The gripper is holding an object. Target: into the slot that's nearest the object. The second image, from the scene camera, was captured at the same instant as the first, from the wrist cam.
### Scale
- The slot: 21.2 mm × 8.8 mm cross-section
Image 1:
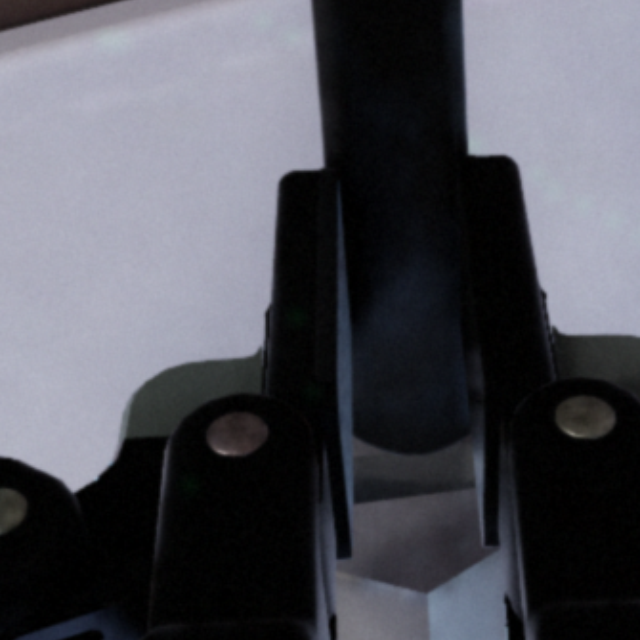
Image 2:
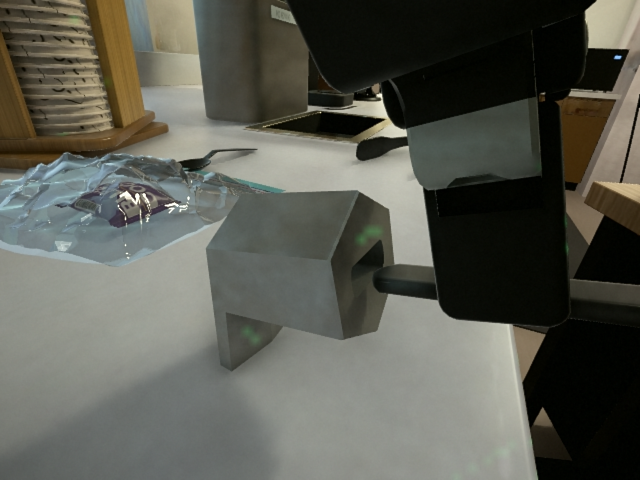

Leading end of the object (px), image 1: (412, 451)
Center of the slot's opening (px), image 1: (401, 474)
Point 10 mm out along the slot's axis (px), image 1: (397, 410)
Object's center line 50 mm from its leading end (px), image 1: (392, 68)
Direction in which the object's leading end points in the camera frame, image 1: [0.02, 0.78, 0.63]
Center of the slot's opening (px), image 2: (369, 266)
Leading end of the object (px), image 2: (374, 275)
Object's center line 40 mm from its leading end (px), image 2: (561, 296)
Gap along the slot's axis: 2 mm
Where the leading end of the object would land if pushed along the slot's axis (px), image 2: (367, 274)
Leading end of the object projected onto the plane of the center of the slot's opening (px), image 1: (413, 464)
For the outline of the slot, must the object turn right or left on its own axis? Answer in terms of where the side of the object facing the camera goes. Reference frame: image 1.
Right
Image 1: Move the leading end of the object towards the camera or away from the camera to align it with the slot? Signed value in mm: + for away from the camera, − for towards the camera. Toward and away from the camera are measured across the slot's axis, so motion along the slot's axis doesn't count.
-2
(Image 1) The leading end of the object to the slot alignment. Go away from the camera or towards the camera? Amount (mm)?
Towards, 2 mm
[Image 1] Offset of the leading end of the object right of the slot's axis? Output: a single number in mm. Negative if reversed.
2
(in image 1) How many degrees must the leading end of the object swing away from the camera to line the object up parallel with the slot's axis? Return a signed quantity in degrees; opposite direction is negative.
0
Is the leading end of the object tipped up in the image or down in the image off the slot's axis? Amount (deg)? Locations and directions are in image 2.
0 deg
